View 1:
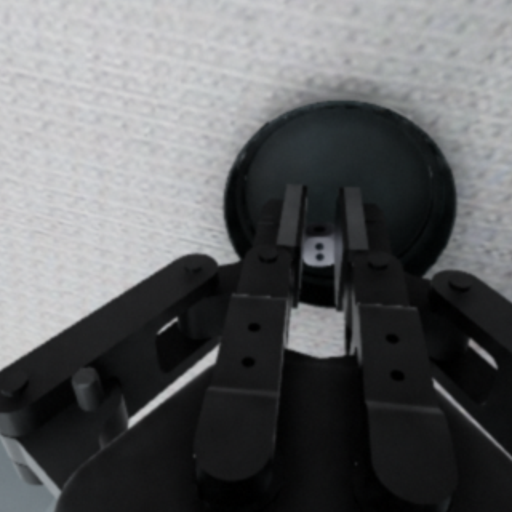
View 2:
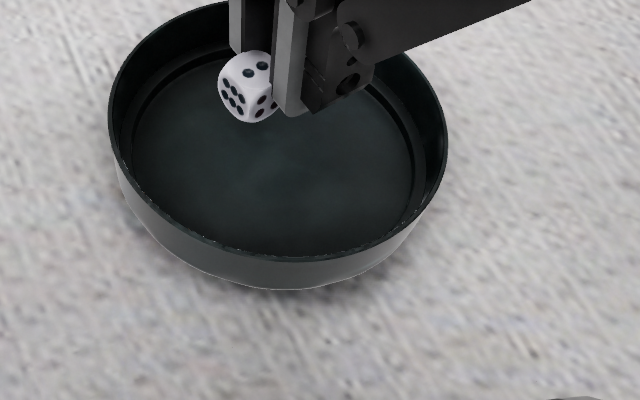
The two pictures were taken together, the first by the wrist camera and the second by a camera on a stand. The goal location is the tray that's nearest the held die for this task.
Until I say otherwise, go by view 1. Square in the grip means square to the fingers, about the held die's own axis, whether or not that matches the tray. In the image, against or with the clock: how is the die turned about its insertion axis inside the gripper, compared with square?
against the clock

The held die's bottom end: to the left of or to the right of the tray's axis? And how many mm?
left, 4.9 mm

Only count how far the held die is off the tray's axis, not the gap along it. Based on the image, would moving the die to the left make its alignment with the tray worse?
Yes

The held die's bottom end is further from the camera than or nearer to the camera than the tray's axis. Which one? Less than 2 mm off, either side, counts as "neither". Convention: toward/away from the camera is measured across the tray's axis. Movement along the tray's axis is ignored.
further

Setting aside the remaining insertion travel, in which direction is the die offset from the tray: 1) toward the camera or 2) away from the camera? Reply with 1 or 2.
2
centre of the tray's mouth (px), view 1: [334, 216]
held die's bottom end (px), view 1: [320, 236]
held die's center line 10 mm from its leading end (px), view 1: [319, 249]
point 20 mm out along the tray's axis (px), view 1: [334, 243]
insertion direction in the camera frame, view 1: [0.17, -0.48, 0.86]
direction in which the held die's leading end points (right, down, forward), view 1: [0.15, -0.48, 0.86]
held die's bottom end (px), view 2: [250, 102]
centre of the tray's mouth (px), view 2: [282, 116]
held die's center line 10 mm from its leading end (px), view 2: [254, 73]
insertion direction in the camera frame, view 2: [-0.15, 0.58, 0.80]
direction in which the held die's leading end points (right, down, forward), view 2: [-0.16, 0.57, 0.81]
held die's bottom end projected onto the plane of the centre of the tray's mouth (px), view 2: [248, 112]
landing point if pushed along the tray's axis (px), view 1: [320, 231]
